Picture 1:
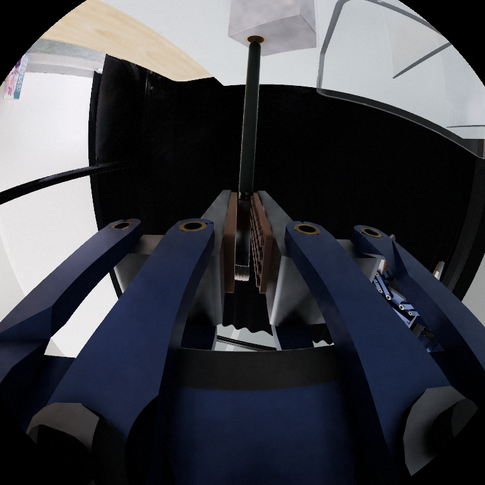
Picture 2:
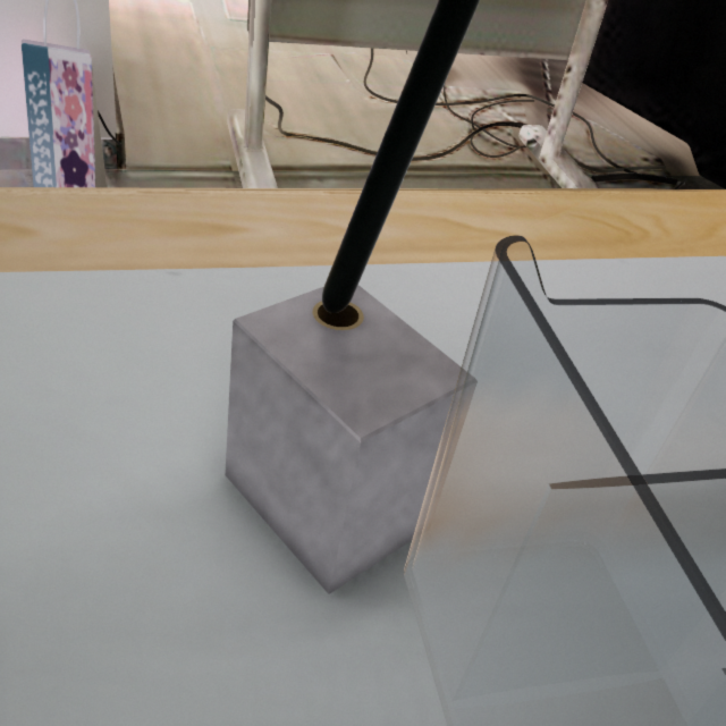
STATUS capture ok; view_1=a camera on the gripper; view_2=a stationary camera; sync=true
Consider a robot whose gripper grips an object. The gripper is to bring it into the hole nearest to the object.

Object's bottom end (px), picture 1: (255, 41)
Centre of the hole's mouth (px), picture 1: (255, 39)
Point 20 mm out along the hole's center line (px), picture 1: (254, 63)
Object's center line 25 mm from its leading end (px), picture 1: (253, 68)
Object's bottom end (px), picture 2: (330, 311)
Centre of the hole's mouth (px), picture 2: (338, 314)
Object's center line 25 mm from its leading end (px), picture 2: (364, 228)
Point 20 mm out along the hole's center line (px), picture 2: (348, 246)
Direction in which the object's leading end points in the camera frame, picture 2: [-0.34, 0.73, 0.59]
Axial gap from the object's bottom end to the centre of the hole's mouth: 0 mm
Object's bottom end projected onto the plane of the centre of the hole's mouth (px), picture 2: (330, 312)
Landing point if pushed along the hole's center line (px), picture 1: (255, 41)
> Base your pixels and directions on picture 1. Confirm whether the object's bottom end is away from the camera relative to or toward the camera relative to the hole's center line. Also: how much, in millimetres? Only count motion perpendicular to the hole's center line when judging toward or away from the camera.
2 mm away
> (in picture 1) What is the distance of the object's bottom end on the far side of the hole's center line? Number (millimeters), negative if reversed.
+2
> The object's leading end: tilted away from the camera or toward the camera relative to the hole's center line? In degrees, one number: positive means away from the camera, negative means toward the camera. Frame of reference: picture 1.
+12
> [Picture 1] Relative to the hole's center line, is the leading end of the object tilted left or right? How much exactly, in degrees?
1° right
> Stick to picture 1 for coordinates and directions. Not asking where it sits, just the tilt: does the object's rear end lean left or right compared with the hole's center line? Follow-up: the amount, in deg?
1° left
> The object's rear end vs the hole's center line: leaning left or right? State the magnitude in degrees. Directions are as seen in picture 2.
11° right
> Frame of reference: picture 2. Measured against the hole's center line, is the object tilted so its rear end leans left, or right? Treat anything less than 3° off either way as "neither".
Right
